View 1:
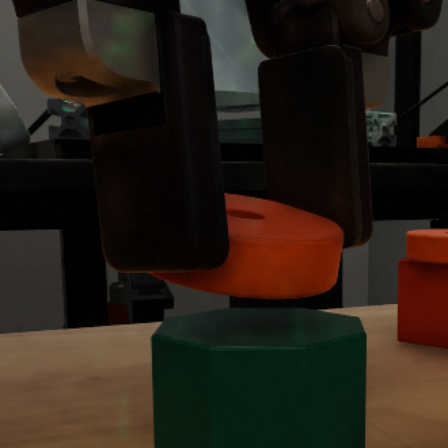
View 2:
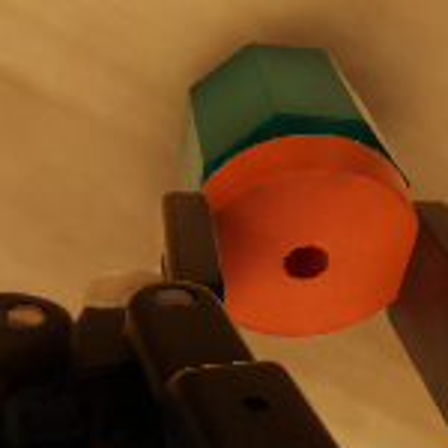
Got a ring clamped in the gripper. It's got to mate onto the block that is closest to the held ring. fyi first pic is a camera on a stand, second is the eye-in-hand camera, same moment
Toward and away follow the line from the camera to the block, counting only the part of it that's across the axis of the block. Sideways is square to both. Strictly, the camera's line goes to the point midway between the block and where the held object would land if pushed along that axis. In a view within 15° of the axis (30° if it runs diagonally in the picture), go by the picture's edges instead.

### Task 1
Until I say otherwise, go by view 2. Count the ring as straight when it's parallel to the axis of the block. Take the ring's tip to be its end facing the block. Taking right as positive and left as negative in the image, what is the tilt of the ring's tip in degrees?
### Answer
5°
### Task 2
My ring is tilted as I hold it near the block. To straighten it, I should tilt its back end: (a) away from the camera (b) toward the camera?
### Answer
b
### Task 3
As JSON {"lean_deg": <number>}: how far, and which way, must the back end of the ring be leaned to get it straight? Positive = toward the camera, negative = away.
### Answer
{"lean_deg": 11}
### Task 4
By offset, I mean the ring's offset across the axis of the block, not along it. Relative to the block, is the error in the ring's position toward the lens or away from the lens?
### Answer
Toward the lens
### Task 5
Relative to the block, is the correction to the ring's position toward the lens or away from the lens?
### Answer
Away from the lens
